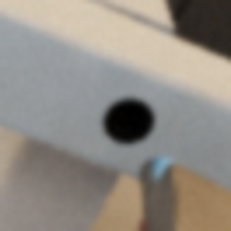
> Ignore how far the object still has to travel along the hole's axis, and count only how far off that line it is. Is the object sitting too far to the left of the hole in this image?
No
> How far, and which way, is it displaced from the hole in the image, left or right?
2 mm right
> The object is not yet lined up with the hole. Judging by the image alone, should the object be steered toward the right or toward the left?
Toward the left
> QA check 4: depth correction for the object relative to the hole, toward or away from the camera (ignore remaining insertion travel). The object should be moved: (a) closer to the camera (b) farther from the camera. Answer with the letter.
b
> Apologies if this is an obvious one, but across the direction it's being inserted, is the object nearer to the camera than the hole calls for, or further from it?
nearer
